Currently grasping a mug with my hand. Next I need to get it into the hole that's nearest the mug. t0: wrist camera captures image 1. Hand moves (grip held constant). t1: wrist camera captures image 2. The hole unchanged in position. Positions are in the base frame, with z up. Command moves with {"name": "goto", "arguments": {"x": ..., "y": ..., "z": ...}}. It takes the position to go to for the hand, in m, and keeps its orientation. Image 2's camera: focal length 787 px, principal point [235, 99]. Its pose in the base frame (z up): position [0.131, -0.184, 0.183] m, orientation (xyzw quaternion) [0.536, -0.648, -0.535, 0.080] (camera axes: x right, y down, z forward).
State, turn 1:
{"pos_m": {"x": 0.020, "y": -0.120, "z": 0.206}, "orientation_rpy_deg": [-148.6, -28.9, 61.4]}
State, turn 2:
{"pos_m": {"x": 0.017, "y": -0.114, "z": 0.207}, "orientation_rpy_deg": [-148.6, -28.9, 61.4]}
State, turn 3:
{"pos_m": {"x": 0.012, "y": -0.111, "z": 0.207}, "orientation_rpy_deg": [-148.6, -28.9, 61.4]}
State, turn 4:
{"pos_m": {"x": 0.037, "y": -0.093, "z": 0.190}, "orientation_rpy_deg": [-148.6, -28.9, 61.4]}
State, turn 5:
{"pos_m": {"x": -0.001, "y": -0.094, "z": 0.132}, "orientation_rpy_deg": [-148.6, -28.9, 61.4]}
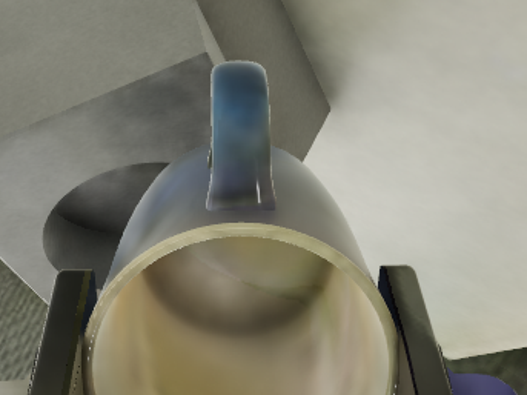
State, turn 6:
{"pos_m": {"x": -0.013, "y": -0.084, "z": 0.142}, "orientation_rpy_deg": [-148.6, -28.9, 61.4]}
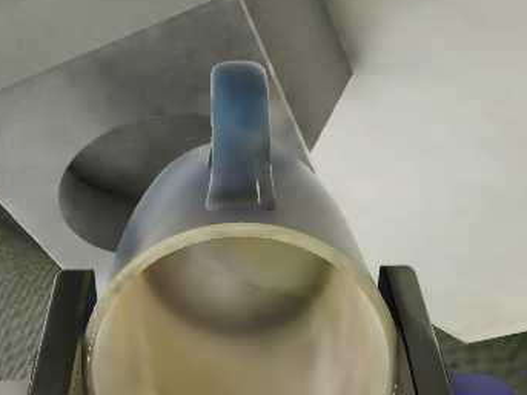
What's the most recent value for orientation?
[-148.6, -28.9, 61.4]
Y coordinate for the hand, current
-0.084 m
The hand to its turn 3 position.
{"name": "goto", "arguments": {"x": 0.012, "y": -0.111, "z": 0.207}}
